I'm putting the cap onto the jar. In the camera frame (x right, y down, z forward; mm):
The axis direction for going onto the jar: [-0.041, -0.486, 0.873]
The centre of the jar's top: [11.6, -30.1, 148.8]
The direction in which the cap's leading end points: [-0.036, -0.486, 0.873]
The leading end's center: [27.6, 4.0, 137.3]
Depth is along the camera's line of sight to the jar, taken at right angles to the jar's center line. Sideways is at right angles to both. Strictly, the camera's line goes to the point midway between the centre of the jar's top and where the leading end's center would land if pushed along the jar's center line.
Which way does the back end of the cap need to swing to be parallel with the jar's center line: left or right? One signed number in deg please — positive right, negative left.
0
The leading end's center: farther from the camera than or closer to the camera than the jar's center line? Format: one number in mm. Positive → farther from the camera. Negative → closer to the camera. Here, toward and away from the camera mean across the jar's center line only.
+28
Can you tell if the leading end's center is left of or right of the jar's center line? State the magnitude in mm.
Right, 4 mm
